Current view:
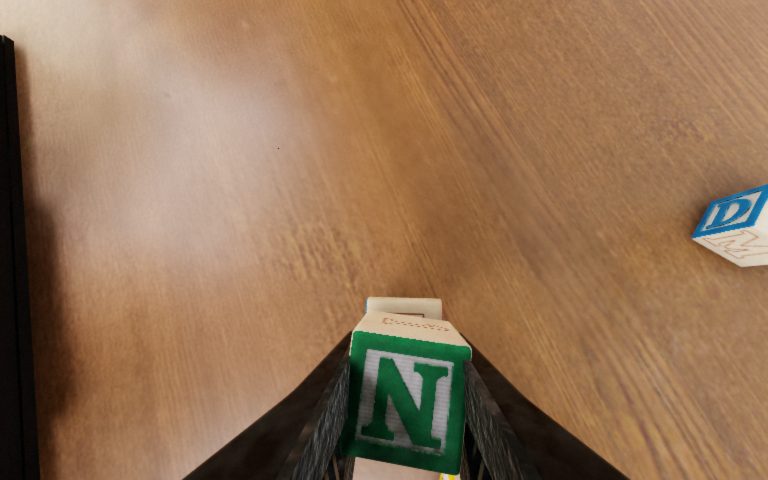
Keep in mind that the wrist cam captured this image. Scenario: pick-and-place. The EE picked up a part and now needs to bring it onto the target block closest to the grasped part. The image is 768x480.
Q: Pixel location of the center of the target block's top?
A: [403, 338]
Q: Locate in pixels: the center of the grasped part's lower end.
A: [403, 357]
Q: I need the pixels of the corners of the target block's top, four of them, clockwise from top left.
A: [365, 297], [443, 298], [445, 384], [362, 380]
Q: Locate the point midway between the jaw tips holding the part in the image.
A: [404, 346]
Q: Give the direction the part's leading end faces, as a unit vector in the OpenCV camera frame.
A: [0.07, 0.10, 0.99]
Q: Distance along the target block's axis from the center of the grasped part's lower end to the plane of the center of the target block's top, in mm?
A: Hard to tell when looking along the axis: about 0 to 6 mm. A side view would help.
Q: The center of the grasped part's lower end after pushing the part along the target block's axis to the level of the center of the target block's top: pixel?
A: [403, 355]
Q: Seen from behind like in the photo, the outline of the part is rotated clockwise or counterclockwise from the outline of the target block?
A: clockwise
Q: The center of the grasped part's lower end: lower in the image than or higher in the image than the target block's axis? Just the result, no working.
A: lower
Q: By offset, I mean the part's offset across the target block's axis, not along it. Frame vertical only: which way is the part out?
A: Toward the bottom
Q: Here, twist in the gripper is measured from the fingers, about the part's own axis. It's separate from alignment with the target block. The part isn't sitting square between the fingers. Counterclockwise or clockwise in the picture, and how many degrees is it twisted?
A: Clockwise, 7°
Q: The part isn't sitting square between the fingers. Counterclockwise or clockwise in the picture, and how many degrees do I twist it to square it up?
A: Counterclockwise, 7°
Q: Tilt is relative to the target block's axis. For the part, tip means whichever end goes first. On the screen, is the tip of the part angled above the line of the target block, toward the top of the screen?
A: Yes
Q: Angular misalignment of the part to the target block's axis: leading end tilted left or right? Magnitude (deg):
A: 0°
